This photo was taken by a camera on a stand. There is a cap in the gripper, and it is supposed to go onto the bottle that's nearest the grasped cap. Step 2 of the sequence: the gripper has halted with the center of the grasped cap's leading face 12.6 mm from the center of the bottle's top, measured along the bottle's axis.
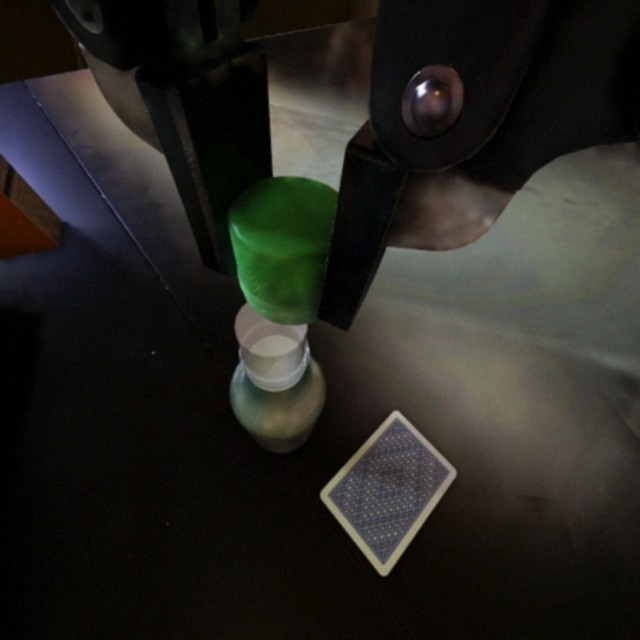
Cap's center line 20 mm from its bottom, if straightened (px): [293, 225]
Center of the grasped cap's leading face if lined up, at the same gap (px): [269, 299]
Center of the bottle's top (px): [271, 323]
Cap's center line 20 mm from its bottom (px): [293, 221]

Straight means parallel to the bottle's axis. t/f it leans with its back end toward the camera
false

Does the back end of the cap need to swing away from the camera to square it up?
No

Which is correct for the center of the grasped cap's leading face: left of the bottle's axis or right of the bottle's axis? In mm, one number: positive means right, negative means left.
6.1
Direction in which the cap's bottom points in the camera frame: [-0.09, 0.53, 0.84]

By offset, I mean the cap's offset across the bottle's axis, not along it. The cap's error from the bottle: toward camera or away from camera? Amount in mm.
Away from camera, 4.4 mm.

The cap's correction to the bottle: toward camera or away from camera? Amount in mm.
Toward camera, 4.4 mm.
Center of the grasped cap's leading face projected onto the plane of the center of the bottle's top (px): [292, 309]
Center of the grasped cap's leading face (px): [292, 284]
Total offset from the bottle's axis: 7.5 mm
